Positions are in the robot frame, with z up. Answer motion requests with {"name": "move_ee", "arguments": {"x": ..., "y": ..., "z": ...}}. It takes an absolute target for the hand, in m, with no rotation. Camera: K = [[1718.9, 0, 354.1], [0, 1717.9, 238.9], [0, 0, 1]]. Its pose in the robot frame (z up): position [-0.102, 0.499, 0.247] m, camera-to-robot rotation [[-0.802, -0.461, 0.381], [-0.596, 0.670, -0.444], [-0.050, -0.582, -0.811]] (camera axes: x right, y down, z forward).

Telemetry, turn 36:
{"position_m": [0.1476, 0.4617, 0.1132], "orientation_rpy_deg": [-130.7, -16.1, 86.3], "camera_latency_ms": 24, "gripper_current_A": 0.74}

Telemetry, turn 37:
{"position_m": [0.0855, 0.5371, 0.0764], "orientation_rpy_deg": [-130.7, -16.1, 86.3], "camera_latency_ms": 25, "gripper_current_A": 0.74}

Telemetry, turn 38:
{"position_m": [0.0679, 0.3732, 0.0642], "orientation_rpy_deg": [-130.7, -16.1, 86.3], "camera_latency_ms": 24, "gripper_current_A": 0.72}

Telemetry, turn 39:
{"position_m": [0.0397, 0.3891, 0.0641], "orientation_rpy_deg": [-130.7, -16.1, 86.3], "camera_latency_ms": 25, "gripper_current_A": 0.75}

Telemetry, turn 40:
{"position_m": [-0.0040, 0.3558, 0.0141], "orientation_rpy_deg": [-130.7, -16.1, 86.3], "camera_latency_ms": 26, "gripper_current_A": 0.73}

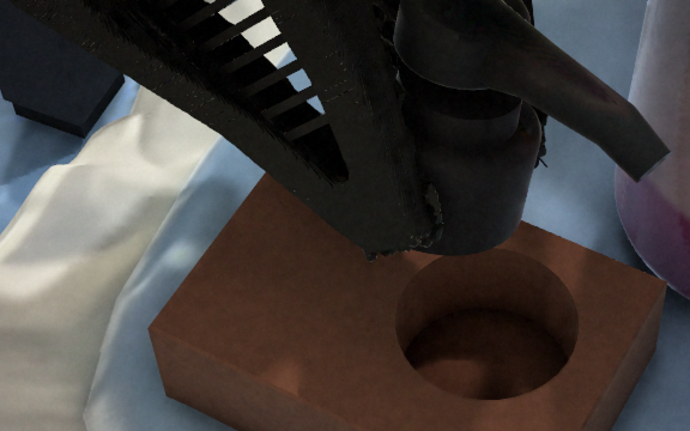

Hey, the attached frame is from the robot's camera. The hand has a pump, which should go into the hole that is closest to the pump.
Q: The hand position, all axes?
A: [-0.0040, 0.3558, 0.0141]
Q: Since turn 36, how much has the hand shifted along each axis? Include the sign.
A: [-0.1516, -0.1059, -0.0991]
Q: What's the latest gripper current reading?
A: 0.73 A
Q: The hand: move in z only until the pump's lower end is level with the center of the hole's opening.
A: {"name": "move_ee", "arguments": {"x": -0.0040, "y": 0.3558, "z": -0.0169}}
